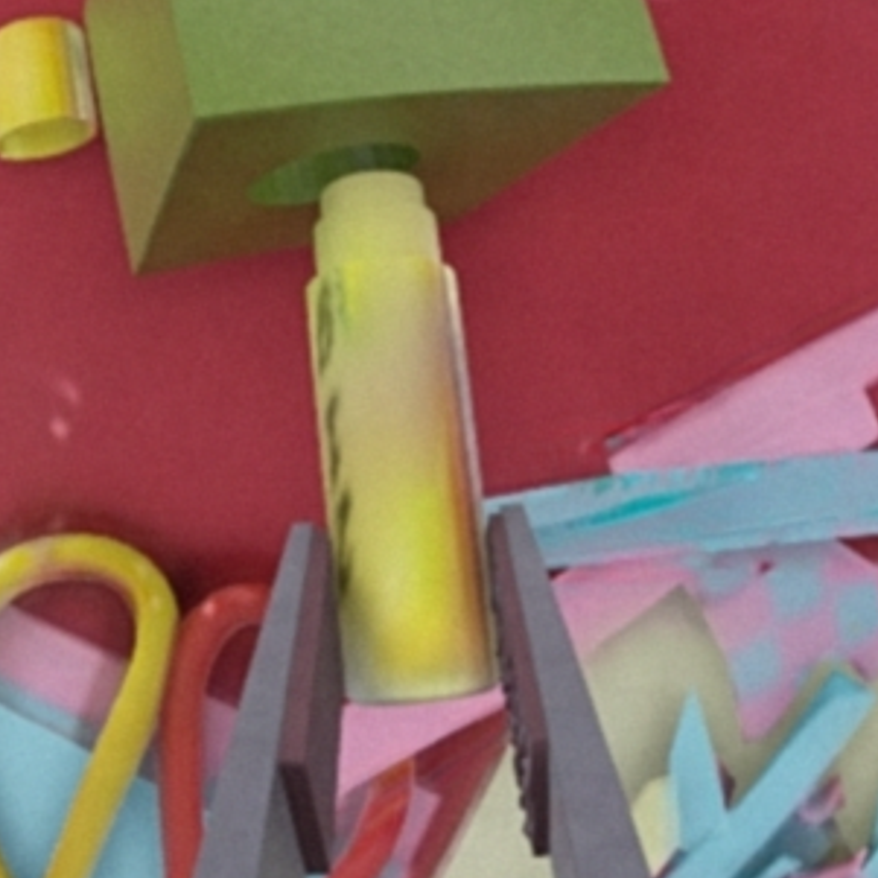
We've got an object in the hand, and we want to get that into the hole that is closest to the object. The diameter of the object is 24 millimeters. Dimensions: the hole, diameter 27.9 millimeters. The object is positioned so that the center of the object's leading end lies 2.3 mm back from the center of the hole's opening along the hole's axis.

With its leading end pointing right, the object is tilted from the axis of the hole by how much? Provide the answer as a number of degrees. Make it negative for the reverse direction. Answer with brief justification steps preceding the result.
Leading end at [371, 194]
50 mm back along its center line: [402, 488]
If it were straight, that would be at [441, 483]
The difference has a component of 38.8 px left
At about 6.24 px/mm, that's 38.8 / 6.24 = 6.2 mm
Its back end leans asin(6.2 / 50) = 7° that way, so its leading end points right
Answer: 7

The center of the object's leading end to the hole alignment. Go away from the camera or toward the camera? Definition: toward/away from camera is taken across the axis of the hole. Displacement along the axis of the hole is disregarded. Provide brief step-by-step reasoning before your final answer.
Leading end at [371, 194], hole at [334, 175]
Gap along the axis ≈ 2.3 mm
Pushed straight in, it lands at [368, 182]
Its miss has a component of 14.1 px away from the camera
Scale that way ≈ 1.57 px/mm
Offset = 14.1 / 1.57 = 9.0 mm
Answer: toward

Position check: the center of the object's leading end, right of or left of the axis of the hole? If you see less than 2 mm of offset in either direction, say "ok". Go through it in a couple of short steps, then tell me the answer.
Leading end at [371, 194], hole at [334, 175]
Gap along the axis ≈ 2.3 mm
Pushed straight in, it lands at [368, 182]
Its miss has a component of 31.4 px right
Scale that way ≈ 6.13 px/mm
Offset = 31.4 / 6.13 = 5.1 mm
Answer: right

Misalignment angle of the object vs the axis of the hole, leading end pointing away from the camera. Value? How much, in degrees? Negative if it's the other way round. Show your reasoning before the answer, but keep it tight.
If it were straight, the object would be seen about 76° from end-on
It's seen about 64° from end-on
Its back end leans 76 - 64 = 12° toward the camera, so its leading end points away from the camera
Answer: 12
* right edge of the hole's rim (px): [420, 155]
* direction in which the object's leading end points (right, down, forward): [-0.11, -0.99, 0.13]
